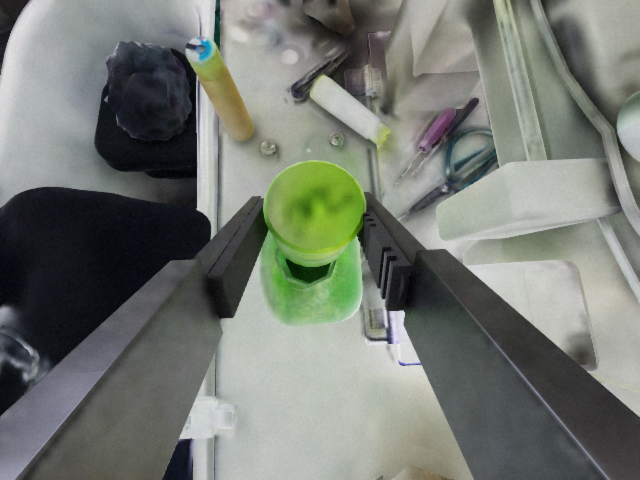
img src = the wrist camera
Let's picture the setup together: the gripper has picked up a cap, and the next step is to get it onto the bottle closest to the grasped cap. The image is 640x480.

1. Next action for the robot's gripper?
Tilt the cap's top 4.2 degrees down in the image, pivoting on its leading end. Shift the cap 3 mm left and 12 mm down in the image. Then guide it straight on.
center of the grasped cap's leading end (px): [312, 227]
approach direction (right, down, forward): [-0.01, 0.16, 0.99]
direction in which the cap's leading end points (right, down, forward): [0.00, 0.23, 0.97]
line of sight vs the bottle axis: 5.9 degrees
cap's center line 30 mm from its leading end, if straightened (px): [310, 208]
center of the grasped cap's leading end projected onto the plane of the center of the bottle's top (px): [312, 229]
